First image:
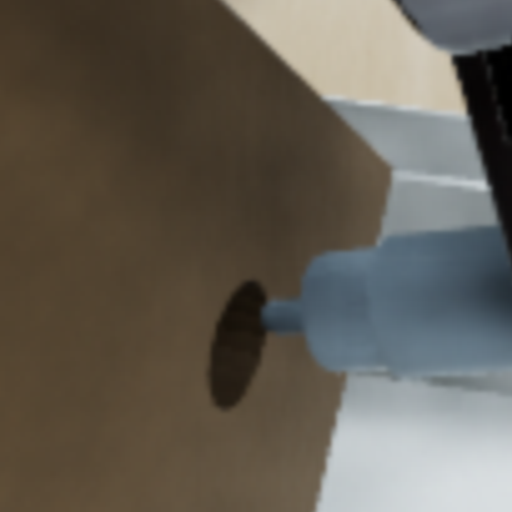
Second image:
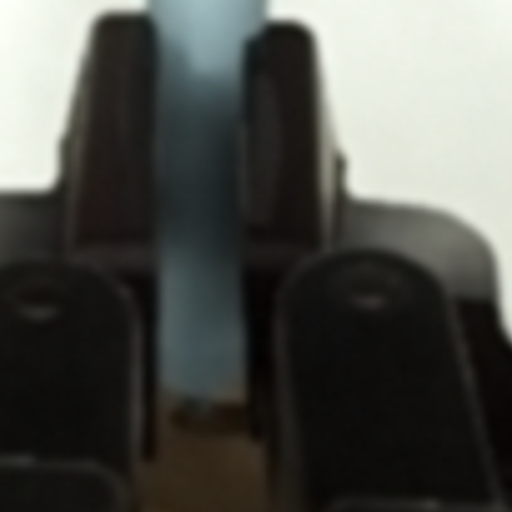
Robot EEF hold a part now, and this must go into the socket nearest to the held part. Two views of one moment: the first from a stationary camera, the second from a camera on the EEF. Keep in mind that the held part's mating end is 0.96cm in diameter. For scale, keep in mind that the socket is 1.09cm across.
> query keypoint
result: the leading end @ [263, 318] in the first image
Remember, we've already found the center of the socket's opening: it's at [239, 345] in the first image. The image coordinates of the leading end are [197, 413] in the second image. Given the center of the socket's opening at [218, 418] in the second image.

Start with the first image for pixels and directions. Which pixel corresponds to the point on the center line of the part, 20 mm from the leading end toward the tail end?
[487, 300]
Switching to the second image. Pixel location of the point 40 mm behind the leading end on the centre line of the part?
[206, 91]
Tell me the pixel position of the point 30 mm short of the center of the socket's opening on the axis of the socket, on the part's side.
[220, 149]
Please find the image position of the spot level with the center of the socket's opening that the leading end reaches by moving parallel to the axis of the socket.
[197, 423]
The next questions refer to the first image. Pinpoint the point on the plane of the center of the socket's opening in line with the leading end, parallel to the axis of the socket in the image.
[250, 315]
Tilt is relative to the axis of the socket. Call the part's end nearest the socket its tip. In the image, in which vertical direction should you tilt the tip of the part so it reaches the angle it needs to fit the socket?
Up
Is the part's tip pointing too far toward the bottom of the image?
Yes
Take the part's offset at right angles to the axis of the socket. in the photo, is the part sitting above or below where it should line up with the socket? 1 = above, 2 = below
1
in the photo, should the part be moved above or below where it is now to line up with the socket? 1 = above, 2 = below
2
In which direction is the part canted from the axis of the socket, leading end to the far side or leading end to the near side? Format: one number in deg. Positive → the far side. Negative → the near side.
+15
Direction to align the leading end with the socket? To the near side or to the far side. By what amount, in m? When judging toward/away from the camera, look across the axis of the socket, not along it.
Near side, 0.001 m
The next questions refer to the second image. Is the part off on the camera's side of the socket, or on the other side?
the camera's side
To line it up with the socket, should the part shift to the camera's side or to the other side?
the other side
